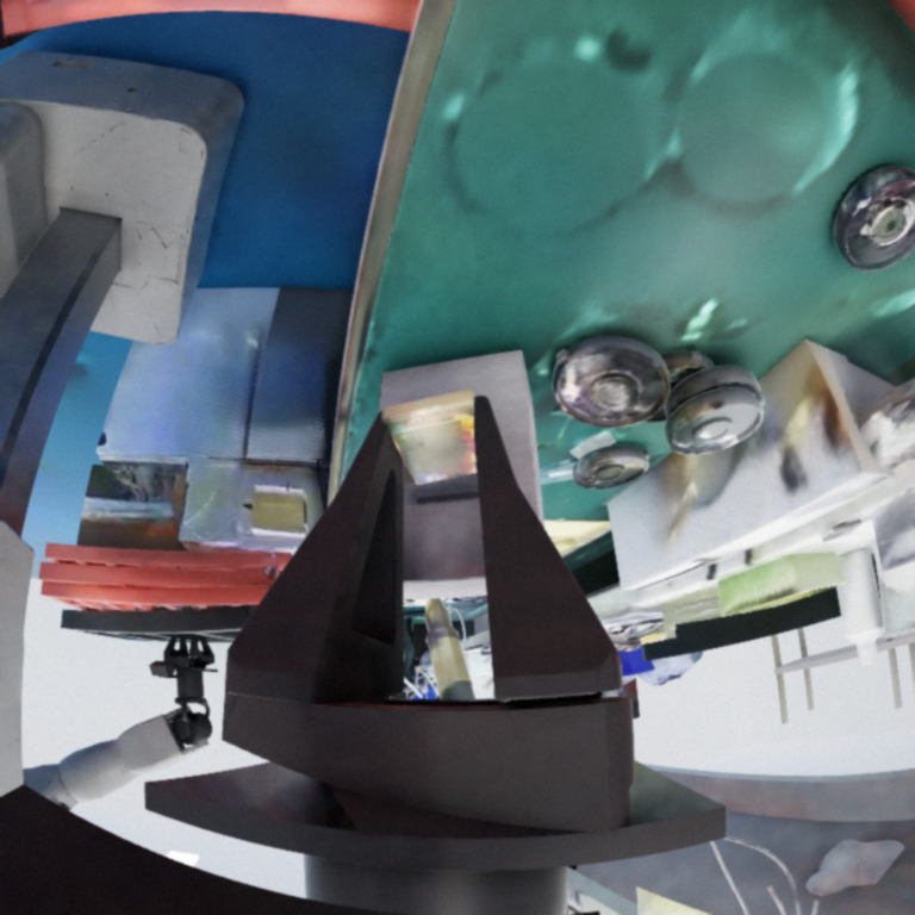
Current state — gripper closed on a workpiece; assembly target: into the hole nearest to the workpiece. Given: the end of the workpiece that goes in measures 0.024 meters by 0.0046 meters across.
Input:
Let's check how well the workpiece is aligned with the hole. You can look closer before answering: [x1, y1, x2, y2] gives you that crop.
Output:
[360, 340, 580, 560]
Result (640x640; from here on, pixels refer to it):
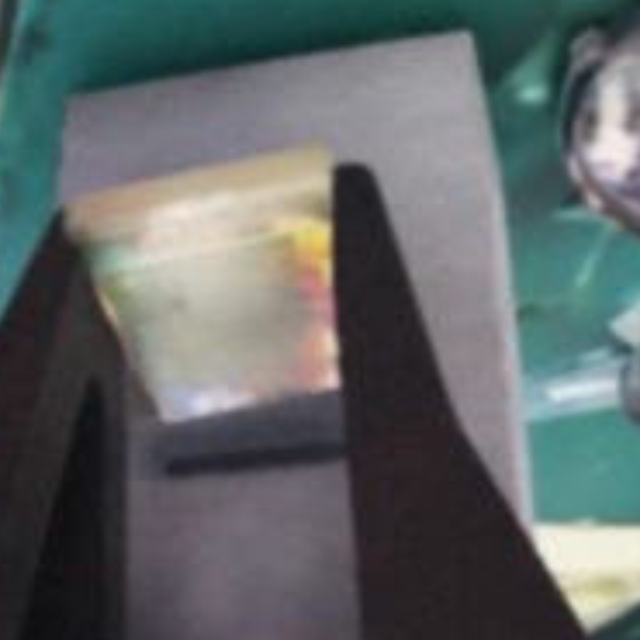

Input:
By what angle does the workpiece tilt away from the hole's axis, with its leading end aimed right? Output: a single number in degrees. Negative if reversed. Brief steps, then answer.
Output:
Leading end at [270, 387]
30 mm back along its center line: [202, 210]
If it were straight, that would be at [184, 252]
The difference has a component of 15.2 px right
At about 10.9 px/mm, that's 15.2 / 10.9 = 1.4 mm
Its back end leans asin(1.4 / 30) = 3° that way, so its leading end points left
=> -3

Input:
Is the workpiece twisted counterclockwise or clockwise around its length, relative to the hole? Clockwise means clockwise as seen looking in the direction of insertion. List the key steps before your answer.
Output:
Across its leading end, its midline runs from [162, 409] to [381, 364]
Matched to the hole, that would run from [162, 397] to [382, 377]
So it's rolled about 7° counterclockwise
=> Counterclockwise

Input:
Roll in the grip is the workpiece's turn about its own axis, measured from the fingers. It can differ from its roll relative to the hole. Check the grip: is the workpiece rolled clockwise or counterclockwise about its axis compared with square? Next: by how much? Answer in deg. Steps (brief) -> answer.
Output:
Across its leading end, its midline runs from [162, 409] to [381, 364]
Square in the fingers, that would run from [162, 398] to [382, 375]
So it's rolled about 7° counterclockwise
=> 7 deg counterclockwise

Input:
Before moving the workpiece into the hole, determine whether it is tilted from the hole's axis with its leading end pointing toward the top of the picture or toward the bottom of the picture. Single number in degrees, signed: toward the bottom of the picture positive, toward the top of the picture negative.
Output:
+8

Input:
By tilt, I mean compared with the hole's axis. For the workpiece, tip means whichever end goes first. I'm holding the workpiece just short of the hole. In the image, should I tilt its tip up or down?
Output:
Up

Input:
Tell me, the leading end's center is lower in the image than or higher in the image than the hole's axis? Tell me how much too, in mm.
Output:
2.7 mm higher

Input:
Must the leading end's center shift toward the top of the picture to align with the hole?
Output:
No

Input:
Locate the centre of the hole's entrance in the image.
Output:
[241, 437]

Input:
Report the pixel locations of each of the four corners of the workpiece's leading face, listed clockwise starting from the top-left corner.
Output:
[160, 391], [377, 347], [384, 382], [163, 427]

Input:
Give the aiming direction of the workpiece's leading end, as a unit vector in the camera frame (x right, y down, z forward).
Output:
[0.19, 0.55, 0.81]

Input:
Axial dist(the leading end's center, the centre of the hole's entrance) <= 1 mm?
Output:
No

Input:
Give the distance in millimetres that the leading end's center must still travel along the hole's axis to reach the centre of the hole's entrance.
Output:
6.7 mm

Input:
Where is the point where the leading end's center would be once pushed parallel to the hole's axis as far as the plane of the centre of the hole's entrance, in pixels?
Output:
[285, 411]

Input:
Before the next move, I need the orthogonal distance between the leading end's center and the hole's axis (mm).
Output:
5.7
